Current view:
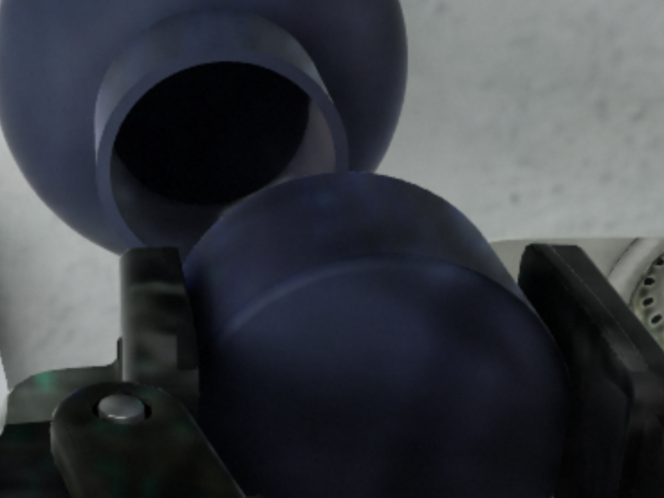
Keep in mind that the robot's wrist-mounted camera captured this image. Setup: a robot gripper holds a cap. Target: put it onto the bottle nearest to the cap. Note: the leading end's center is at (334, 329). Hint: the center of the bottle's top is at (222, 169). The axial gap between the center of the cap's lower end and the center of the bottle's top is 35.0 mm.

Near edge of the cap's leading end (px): (289, 176)
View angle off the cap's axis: 27.2°
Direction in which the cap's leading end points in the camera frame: [0.03, -0.38, 0.92]
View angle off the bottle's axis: 22.1°
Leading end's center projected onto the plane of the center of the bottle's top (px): (295, 217)
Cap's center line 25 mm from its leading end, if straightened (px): (371, 438)
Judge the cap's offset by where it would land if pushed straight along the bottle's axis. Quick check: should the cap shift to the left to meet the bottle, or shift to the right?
It should shift to the left.
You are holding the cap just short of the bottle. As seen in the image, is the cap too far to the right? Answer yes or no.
Yes
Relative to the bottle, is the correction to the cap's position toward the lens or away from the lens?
Toward the lens
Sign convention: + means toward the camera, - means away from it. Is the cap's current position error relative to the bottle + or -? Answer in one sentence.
The error is -.
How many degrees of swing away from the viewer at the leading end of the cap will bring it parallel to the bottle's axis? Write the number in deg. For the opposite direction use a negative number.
-2.3
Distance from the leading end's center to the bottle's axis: 13 mm
